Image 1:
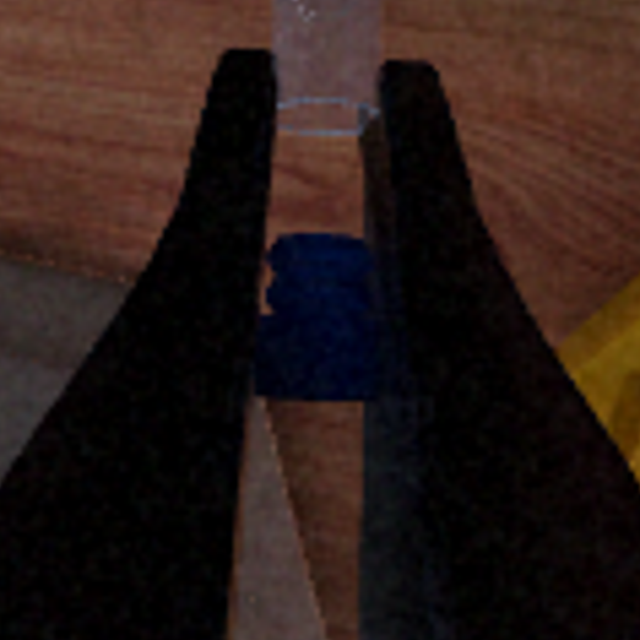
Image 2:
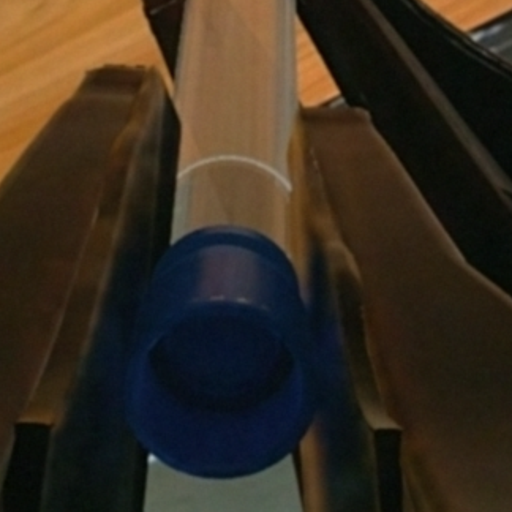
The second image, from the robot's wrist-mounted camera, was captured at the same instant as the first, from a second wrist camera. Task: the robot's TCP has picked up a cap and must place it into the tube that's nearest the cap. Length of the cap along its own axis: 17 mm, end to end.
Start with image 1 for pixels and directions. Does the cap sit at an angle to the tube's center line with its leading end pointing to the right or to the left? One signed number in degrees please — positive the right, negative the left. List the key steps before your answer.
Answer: Leading end at (320, 239)
10 mm back along its center line: (317, 334)
If it were straight, that would be at (318, 333)
The difference has a component of 0.9 px to the left
At about 9.71 px/mm, that's 0.9 / 9.71 = 0.1 mm
Its rear end leans asin(0.1 / 10) = 1° that way, so its leading end points to the right
Answer: 1
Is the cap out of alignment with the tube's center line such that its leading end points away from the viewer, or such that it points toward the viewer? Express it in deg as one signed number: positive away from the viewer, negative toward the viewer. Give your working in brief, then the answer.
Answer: If it were straight, the cap would be seen about 77° from end-on
It's seen about 83° from end-on
Its rear end leans 83 - 77 = 6° away from the viewer, so its leading end points toward the viewer
Answer: -6
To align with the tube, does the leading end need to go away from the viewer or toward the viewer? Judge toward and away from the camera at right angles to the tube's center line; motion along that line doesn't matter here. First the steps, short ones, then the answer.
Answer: Image 1: leading end at (320, 239), tube at (324, 118)
Image 2: leading end at (225, 285), tube at (228, 222)
Let g be the gap along the axis, d the offset away from image 1's camera, and s the offset to the right in image 1
s ≈ -0.1 mm
In image 1 it looks 12.6 mm out along the axis: 0.95 g + 0.3 d = 12.6
In image 2 it looks 4.6 mm out along the axis: 0.48 g - 0.87 d + 0.08 s = 4.6
Solving: g = 12.7 mm, d = 1.7 mm
Answer: Toward
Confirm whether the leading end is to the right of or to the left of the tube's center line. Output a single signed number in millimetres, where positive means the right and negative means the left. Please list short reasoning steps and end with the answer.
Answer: Leading end at (320, 239), tube at (324, 118)
Gap along the axis ≈ 12.7 mm
Pushed straight in, it lands at (322, 123)
Its miss has a component of 1.4 px to the left
Scale that way ≈ 9.43 px/mm
Offset = 1.4 / 9.43 = 0.1 mm
Answer: -0.1
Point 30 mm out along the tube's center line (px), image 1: (318, 401)
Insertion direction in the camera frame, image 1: [0.01, -0.92, 0.39]
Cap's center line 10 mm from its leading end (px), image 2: (222, 346)
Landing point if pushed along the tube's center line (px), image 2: (229, 204)
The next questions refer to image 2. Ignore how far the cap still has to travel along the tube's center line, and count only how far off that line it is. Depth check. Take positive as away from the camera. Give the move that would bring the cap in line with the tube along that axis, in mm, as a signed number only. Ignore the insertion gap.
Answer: +1.6
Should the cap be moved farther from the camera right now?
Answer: Yes
